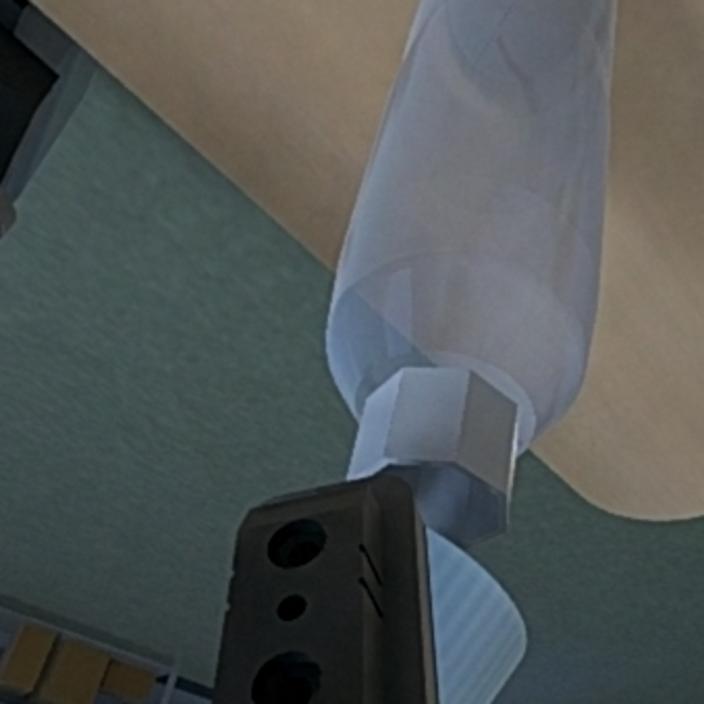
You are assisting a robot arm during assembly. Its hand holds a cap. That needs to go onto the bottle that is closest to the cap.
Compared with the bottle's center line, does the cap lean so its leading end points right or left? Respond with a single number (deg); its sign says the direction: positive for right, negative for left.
24.6

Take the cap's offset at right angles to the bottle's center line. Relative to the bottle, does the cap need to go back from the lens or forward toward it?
Back from the lens, 6.4 mm.

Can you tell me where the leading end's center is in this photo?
(428, 587)

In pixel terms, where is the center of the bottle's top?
(427, 508)

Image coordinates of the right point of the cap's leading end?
(526, 650)

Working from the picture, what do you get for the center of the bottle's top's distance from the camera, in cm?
11.0 cm

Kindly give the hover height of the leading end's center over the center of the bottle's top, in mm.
17.4 mm

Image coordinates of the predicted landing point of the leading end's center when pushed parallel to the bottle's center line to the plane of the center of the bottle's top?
(445, 490)

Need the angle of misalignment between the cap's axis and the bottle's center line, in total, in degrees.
24.7°
